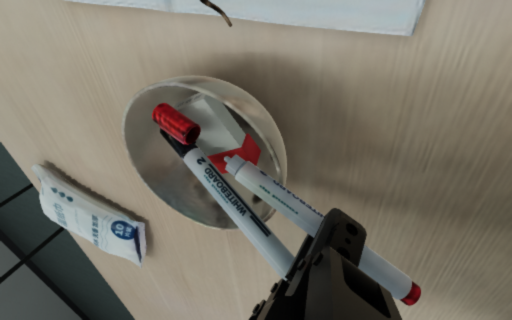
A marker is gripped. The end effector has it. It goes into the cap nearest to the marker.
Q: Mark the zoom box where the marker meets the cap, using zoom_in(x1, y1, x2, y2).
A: zoom_in(170, 100, 300, 230)
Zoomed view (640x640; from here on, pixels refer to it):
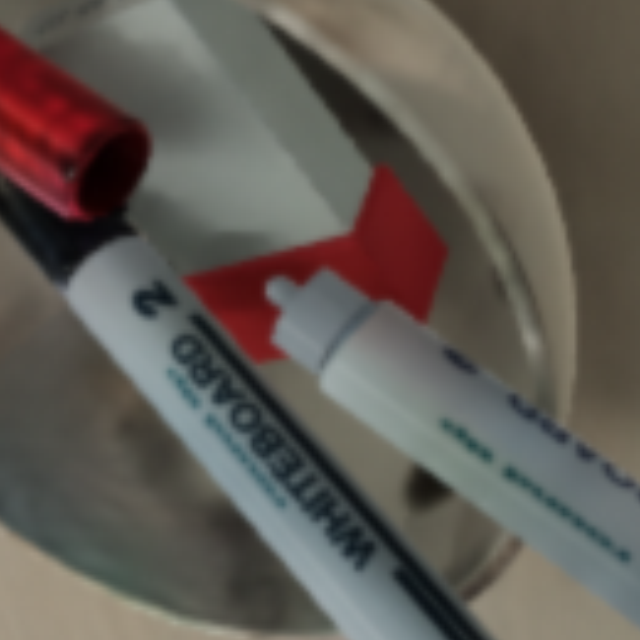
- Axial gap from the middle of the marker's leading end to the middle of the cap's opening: 27 mm
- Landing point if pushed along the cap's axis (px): (110, 173)
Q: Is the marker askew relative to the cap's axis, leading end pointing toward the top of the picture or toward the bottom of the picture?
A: Up
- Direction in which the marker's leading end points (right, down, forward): [-0.80, -0.58, 0.17]
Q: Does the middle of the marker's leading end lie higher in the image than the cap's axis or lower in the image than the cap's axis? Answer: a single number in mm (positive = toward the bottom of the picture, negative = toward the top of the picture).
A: 0
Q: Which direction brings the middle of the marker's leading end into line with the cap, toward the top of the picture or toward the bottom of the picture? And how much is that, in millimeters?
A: 0 mm
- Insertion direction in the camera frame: [-0.80, -0.53, 0.28]
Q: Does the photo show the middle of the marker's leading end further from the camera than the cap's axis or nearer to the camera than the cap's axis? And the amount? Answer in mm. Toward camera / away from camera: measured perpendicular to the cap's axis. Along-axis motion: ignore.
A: 1 mm nearer
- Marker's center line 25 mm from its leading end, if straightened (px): (431, 395)
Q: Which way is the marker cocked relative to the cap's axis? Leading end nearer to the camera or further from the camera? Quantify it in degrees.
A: 7 degrees nearer
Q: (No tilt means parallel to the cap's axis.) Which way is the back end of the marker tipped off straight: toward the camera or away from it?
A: The back end is tipped away from the camera.
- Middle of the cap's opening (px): (114, 172)
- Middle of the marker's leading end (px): (269, 282)
